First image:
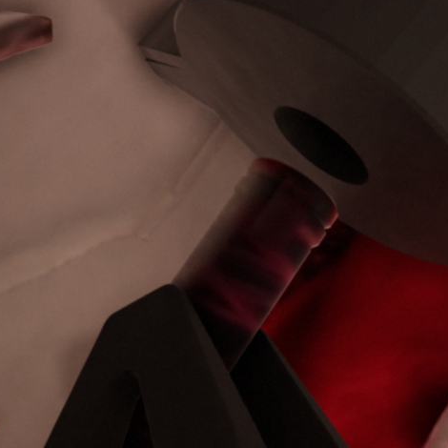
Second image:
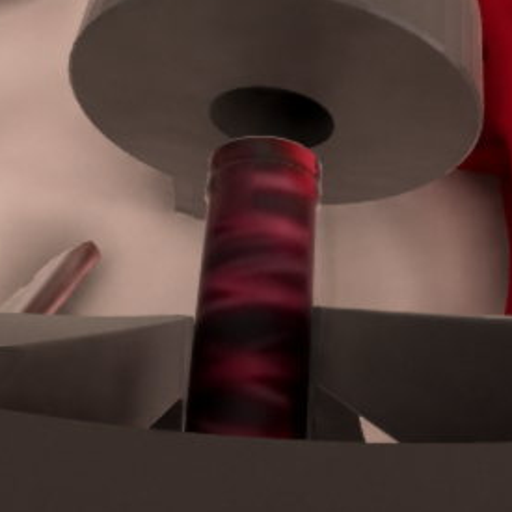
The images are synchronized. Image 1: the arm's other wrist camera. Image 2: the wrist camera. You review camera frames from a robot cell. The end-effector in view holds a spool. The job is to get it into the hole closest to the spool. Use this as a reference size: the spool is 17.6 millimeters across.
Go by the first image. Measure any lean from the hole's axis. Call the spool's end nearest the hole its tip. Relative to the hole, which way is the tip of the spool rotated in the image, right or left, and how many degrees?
Left, 4.5 degrees
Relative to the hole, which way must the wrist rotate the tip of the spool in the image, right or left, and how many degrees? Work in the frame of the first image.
Right, 4.5 degrees
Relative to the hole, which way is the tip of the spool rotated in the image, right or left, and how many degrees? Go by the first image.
Left, 4.5 degrees
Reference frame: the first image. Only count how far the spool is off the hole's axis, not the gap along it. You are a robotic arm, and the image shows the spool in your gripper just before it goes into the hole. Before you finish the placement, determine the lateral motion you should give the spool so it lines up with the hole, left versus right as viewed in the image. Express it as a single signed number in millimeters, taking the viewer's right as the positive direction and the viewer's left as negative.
-1.1 mm
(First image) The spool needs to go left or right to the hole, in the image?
Left
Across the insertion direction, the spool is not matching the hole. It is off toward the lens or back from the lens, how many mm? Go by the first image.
Toward the lens, 1.2 mm.
